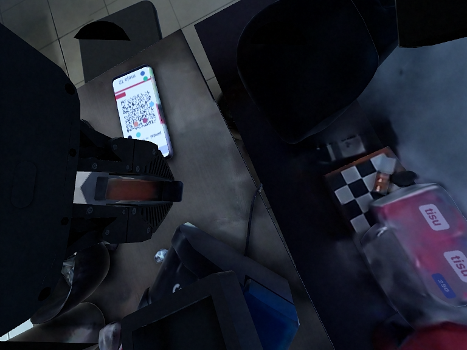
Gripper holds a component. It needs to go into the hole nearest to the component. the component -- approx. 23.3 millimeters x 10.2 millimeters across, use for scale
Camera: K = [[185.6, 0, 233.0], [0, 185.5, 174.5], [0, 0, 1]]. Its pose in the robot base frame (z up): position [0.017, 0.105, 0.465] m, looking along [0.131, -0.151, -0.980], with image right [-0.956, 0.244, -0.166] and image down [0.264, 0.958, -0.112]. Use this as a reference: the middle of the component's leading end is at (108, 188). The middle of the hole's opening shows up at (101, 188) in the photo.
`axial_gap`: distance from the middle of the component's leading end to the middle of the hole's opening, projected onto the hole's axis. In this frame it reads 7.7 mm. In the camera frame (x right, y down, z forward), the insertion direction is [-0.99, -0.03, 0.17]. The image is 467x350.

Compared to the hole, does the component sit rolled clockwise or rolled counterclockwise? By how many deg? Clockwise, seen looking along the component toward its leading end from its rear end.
clockwise, 7°

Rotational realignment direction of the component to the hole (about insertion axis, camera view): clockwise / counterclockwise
counterclockwise

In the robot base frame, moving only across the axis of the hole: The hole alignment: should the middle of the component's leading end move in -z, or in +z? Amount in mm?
+z, 0.2 mm

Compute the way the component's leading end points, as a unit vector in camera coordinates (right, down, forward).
[-1.00, -0.03, 0.05]

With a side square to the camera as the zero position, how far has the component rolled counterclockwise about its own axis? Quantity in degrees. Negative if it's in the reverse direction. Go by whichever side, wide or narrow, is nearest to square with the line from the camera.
-8

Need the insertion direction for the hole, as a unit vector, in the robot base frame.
[0.96, -0.29, 0.00]

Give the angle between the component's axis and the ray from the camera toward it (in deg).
53°

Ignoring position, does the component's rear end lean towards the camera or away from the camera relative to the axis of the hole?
away

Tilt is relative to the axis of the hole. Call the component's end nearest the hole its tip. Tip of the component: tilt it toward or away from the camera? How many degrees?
Away, 7°

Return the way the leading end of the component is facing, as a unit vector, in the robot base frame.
[0.95, -0.28, 0.12]

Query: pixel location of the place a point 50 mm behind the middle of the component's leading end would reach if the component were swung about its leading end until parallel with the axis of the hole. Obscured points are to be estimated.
(150, 191)

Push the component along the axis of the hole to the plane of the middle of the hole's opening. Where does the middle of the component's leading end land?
(102, 188)
